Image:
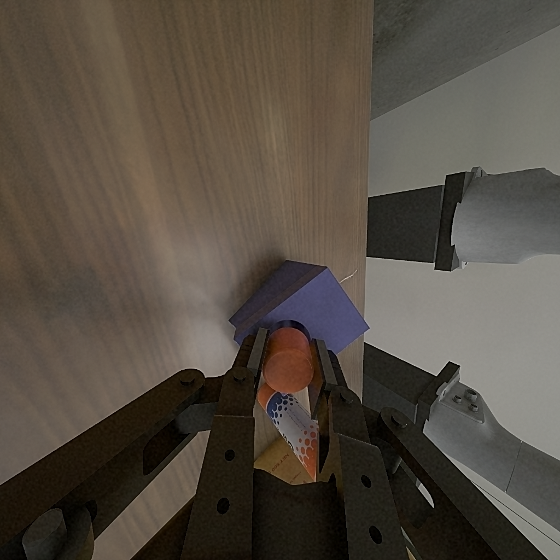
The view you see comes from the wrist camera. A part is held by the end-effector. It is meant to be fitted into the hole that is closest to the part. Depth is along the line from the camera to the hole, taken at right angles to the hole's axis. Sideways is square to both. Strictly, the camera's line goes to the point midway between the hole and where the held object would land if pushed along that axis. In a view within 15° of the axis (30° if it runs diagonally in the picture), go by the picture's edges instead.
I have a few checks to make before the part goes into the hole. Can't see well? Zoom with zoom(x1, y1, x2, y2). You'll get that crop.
zoom(240, 300, 340, 400)
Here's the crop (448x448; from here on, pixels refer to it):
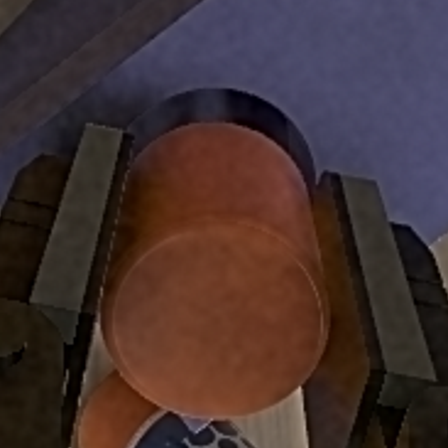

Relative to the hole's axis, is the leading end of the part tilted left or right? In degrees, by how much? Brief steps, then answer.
Leading end at (213, 210)
20 mm back along its center line: (214, 299)
If it were straight, that would be at (242, 286)
The difference has a component of 31.4 px left
At about 8.32 px/mm, that's 31.4 / 8.32 = 3.8 mm
Its rear end leans asin(3.8 / 20) = 11° that way, so its leading end points right
=> 11 deg right
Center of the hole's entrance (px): (209, 194)
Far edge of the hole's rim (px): (245, 289)
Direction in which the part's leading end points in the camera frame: [0.04, -0.20, 0.98]
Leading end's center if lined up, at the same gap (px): (214, 208)
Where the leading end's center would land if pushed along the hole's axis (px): (208, 197)
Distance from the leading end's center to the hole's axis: 0.4 mm
